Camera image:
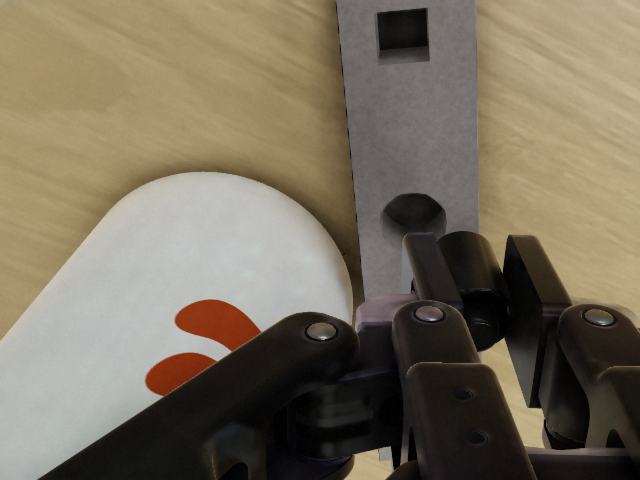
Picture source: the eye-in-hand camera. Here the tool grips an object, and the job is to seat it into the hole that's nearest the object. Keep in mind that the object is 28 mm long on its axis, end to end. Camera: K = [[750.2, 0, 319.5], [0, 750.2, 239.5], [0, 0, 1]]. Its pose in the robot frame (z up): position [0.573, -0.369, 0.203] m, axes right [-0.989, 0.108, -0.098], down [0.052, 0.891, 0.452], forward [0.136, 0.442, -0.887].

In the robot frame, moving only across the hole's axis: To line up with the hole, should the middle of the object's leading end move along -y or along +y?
+y
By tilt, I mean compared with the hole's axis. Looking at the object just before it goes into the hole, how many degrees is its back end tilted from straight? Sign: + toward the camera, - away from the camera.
-10°
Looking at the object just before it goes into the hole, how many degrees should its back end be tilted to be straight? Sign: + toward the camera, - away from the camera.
+10°
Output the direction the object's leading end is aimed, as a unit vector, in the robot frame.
[0.05, -0.18, -0.98]
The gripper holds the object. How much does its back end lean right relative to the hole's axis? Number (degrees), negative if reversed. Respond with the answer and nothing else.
2
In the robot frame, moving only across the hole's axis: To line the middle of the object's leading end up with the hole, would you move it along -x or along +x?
+x
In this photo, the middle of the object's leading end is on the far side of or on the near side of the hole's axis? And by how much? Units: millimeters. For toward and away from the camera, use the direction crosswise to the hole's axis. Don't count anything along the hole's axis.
2.1 mm to the near side
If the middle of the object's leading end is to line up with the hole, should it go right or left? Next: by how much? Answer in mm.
11.2 mm left
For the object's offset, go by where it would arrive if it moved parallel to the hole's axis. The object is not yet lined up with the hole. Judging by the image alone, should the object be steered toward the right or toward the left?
Toward the left
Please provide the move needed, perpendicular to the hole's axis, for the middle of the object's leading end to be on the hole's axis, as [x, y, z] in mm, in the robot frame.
[11.2, 2.5, 0.0]
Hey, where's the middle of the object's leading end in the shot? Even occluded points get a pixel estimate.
[460, 256]
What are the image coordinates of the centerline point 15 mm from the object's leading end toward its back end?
[468, 297]
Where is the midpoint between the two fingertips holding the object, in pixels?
[467, 274]
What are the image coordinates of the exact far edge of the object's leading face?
[461, 281]
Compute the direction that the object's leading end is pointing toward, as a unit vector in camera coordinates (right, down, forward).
[0.03, -0.60, 0.80]
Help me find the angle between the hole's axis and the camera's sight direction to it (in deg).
26
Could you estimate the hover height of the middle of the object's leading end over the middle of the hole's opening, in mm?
24.7
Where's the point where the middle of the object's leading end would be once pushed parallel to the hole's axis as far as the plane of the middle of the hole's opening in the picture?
[454, 213]
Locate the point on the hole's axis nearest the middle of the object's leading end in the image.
[414, 267]
